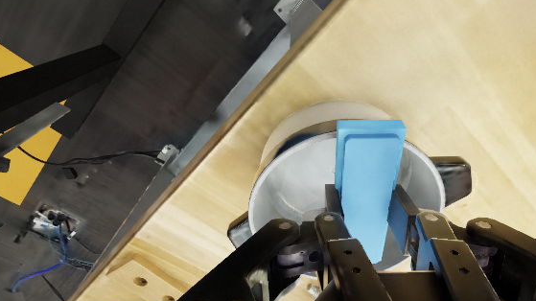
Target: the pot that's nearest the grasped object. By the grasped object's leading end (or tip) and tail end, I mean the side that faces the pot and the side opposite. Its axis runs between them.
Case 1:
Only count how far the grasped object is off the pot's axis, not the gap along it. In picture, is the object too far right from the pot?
Yes

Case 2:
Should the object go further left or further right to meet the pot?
left

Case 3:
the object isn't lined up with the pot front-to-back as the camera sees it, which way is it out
forward, toward the camera

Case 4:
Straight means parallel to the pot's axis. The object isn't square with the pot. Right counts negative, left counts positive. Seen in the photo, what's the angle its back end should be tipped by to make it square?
-4°

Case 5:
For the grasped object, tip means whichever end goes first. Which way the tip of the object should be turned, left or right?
It should be turned to the left.

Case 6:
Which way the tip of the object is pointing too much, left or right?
It points too much to the right.
